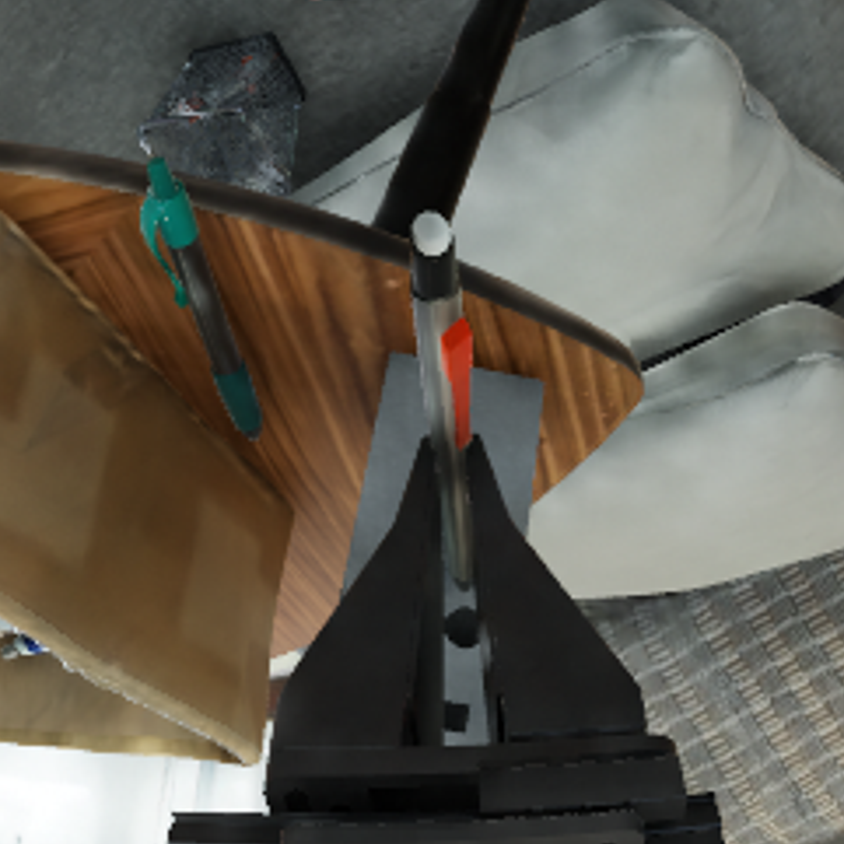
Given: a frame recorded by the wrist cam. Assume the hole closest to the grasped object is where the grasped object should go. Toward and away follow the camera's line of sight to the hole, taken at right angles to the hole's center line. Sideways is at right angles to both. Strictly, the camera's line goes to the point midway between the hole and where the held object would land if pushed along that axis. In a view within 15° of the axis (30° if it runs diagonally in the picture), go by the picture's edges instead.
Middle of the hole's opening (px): [465, 627]
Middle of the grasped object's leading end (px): [465, 590]
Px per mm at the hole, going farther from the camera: 3.4
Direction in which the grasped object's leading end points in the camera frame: [0.01, 0.56, 0.83]
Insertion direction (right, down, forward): [-0.16, 0.57, 0.80]

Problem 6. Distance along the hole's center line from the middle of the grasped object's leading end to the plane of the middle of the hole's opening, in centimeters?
Can't tell exactly from this far: roughly 0.00 to 1.70 cm. A closer look would settle it.
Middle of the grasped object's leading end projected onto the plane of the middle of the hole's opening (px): [461, 598]
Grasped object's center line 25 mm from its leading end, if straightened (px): [479, 553]
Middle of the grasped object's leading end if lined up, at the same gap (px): [469, 619]

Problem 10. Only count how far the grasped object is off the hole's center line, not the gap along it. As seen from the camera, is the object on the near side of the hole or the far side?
far

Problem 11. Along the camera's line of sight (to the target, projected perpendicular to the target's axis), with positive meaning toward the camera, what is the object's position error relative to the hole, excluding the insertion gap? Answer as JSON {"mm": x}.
{"mm": -7.6}

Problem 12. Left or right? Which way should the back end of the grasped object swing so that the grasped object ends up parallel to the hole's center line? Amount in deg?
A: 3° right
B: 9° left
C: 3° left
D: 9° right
D

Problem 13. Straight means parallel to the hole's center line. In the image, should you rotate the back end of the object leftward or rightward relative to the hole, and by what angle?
Rightward, 9°

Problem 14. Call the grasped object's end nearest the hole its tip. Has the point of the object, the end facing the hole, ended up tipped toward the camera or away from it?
Away from it

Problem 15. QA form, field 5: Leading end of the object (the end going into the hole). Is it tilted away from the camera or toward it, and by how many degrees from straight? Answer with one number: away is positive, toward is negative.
5°

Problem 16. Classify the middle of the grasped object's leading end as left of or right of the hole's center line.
Left

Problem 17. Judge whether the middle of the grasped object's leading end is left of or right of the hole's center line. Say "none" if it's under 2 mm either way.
Left
